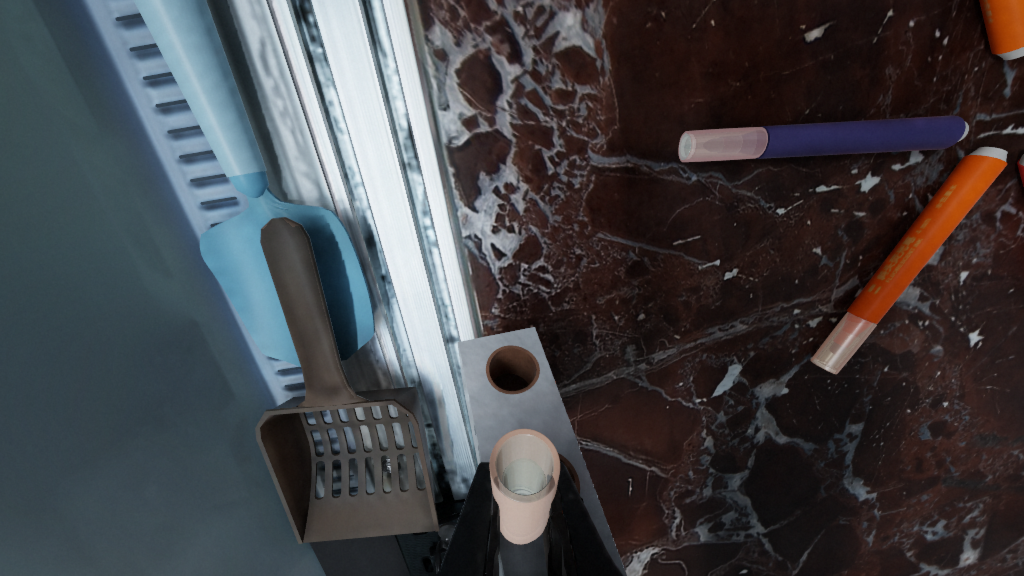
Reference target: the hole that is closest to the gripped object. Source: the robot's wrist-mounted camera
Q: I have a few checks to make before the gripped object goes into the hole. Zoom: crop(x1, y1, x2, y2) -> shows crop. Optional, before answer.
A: crop(380, 356, 600, 576)
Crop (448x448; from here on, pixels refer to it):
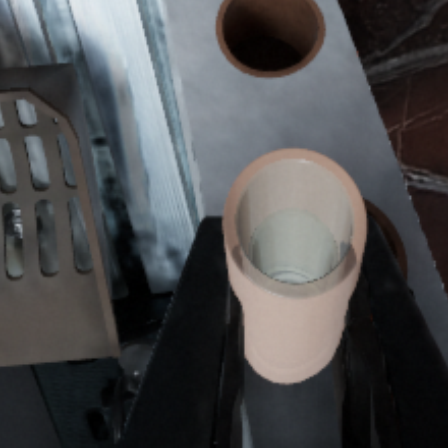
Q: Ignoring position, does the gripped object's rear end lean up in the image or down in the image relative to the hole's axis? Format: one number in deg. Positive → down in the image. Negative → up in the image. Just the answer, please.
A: -5
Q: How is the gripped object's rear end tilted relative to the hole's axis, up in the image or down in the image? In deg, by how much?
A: 5 degrees up
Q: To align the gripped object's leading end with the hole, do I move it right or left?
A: Right
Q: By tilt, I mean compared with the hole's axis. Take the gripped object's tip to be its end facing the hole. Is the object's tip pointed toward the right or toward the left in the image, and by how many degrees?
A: Toward the right, 3°
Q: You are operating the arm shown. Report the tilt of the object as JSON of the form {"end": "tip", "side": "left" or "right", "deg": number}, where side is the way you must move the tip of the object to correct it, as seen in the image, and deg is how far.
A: {"end": "tip", "side": "left", "deg": 3}
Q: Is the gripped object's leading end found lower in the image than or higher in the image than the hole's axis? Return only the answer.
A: Lower
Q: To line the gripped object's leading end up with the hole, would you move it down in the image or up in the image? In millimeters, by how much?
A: 9.2 mm up
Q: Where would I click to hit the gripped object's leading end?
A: (289, 319)
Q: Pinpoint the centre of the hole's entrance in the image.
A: (339, 260)
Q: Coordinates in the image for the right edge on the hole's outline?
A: (398, 261)
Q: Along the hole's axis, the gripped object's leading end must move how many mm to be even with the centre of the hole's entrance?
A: Can't tell exactly when looking along the axis: roughly 0 to 14 mm. A side view would settle it.
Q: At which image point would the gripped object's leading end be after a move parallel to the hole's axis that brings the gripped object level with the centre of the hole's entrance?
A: (285, 331)
